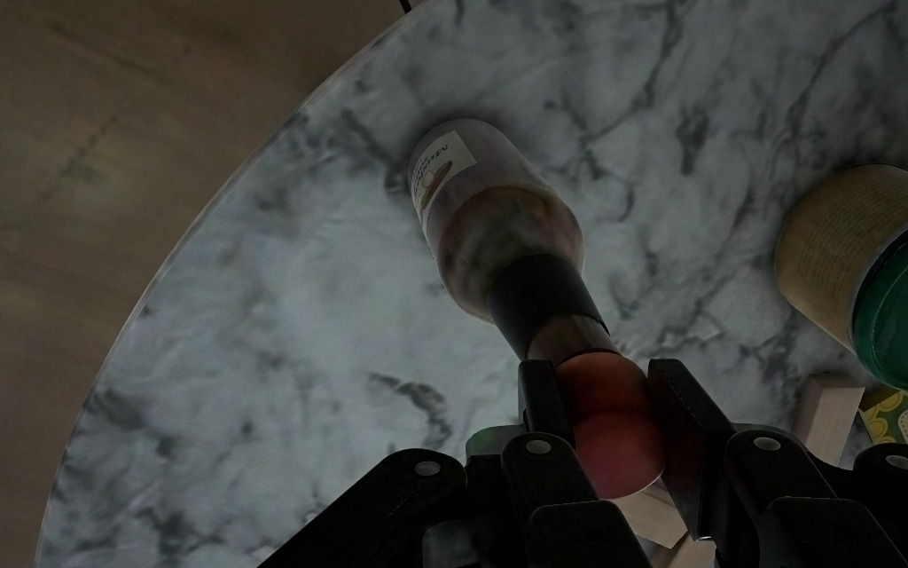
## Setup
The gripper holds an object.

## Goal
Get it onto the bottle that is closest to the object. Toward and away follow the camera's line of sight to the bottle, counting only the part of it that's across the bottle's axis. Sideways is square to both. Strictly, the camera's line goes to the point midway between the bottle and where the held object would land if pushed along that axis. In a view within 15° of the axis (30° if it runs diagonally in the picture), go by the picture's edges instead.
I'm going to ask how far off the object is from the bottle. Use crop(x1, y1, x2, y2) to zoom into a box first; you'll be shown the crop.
crop(490, 300, 650, 460)
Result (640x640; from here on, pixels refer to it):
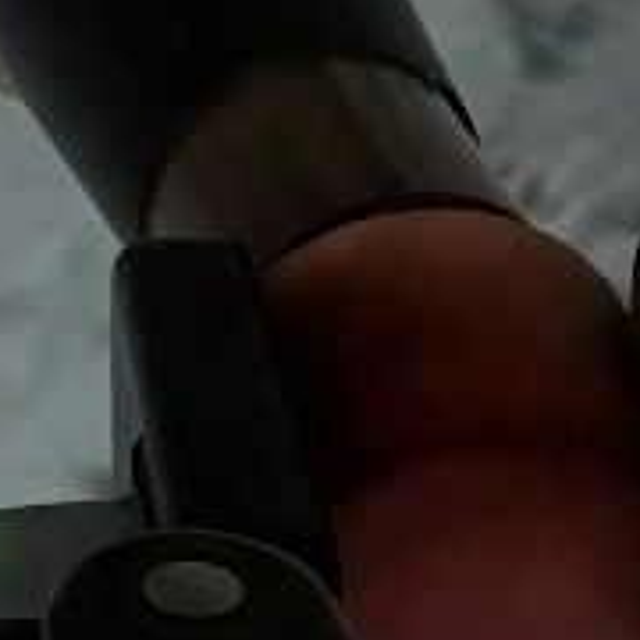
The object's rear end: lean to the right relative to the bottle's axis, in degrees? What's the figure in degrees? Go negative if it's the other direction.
-10
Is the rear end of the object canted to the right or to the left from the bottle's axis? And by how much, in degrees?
10 degrees left
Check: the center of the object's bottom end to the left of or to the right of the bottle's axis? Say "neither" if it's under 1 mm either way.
neither
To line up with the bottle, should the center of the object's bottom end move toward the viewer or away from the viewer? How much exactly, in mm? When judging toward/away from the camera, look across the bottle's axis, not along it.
0 mm
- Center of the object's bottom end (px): (417, 393)
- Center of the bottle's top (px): (398, 352)
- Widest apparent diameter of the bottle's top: 368 px
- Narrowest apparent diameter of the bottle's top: 293 px
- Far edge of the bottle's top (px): (472, 476)
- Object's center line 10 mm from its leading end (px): (446, 506)
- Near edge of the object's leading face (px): (322, 230)
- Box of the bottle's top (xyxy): [220, 194, 572, 504]
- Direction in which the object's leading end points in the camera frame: [0.01, -0.47, 0.88]
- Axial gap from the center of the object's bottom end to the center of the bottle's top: 4 mm
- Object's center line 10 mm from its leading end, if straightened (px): (478, 497)
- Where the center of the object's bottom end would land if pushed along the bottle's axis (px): (392, 351)
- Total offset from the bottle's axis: 0 mm
